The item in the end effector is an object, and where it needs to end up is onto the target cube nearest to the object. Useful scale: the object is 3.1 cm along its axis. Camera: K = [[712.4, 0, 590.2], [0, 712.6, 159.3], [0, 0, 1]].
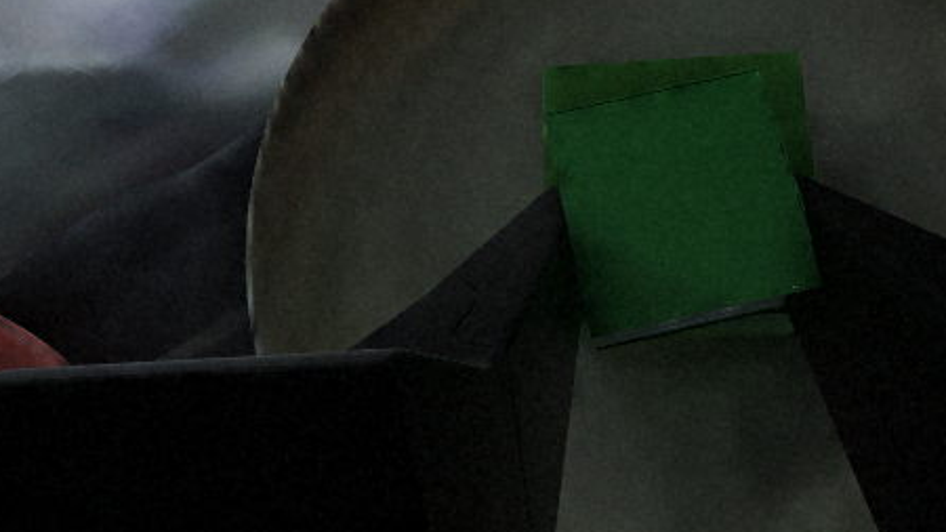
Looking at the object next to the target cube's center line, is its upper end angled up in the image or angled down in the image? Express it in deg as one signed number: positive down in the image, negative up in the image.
1
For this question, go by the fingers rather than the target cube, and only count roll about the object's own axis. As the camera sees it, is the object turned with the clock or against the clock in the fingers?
against
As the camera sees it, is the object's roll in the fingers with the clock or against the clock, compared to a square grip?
against the clock
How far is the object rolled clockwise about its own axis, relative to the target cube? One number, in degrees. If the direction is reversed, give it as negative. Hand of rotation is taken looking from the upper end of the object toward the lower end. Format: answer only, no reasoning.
-11
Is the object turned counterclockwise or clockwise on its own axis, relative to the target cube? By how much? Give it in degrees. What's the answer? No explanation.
Counterclockwise, 11°
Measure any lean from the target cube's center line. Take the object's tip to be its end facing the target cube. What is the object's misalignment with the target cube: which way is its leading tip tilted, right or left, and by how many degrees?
Left, 4 degrees
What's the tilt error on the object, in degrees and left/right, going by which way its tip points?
4° left
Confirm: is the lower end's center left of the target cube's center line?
Yes
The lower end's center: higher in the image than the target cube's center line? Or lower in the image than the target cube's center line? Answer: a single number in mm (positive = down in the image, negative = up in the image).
12.2
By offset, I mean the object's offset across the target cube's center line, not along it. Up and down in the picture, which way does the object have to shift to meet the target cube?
Up
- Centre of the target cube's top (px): (677, 179)
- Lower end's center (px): (664, 240)
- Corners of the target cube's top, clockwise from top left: (543, 65), (799, 48), (833, 312), (543, 321)
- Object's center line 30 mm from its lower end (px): (680, 195)
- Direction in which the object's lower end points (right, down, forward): [0.03, 0.31, 0.95]
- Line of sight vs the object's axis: 12°
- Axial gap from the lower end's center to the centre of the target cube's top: 3.6 mm
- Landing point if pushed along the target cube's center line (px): (665, 245)
